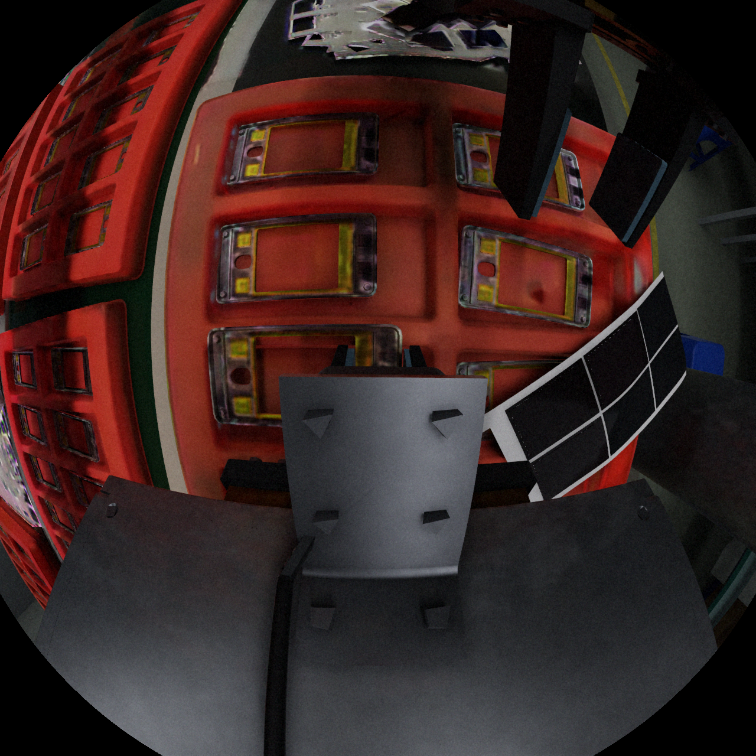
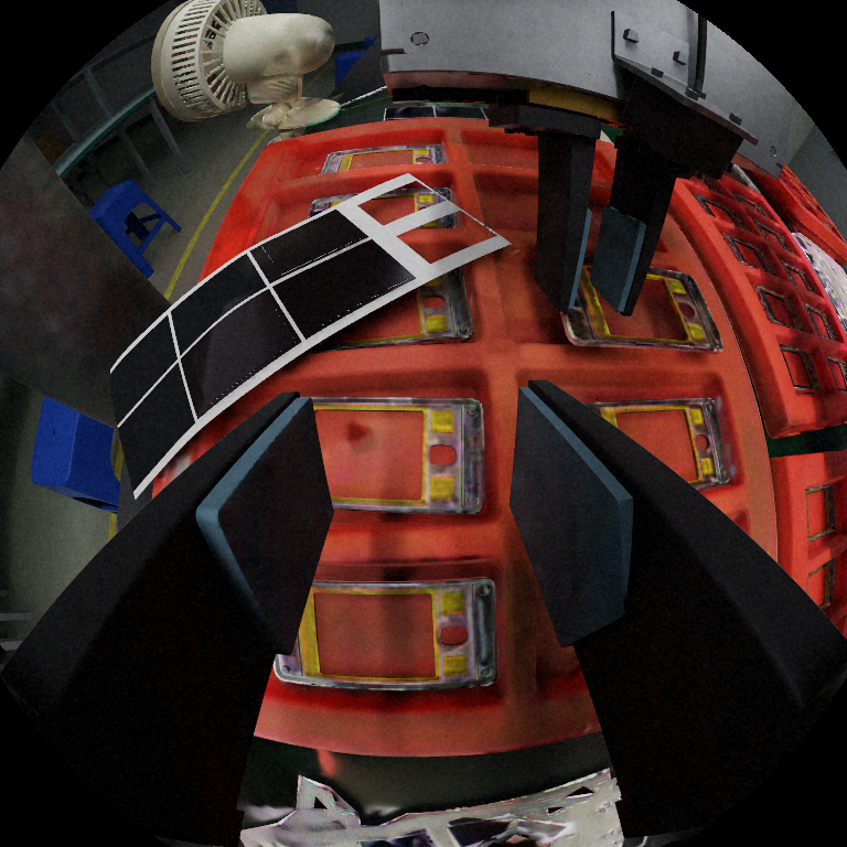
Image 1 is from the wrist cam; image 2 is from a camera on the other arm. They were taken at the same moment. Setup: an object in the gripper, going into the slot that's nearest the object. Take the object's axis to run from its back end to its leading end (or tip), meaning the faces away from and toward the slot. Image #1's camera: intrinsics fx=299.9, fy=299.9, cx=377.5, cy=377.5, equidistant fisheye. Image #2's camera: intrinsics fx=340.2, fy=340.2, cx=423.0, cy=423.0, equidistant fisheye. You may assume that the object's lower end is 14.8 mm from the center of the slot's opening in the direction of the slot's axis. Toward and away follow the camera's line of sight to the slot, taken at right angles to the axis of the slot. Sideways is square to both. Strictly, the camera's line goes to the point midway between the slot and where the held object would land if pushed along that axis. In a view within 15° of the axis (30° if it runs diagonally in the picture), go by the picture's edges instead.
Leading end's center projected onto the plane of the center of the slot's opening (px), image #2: (628, 322)
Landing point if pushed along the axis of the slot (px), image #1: (306, 371)
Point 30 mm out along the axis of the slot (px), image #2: (639, 257)
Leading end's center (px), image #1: (299, 376)
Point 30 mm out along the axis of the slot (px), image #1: (299, 422)
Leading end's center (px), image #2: (641, 306)
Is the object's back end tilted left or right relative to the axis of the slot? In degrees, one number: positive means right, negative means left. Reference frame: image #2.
0
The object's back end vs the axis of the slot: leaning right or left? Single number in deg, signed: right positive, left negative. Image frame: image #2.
0
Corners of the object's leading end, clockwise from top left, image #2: (541, 258), (688, 279), (720, 355), (567, 347)
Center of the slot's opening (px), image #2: (613, 294)
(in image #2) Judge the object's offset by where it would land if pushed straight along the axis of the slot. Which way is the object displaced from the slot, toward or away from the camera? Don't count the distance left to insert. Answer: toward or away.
toward
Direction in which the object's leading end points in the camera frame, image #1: [0.00, -0.18, 0.98]
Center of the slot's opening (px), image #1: (312, 404)
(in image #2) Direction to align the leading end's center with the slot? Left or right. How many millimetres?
Left, 14.8 mm
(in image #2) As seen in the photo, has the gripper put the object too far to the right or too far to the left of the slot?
It has put it too far to the right.
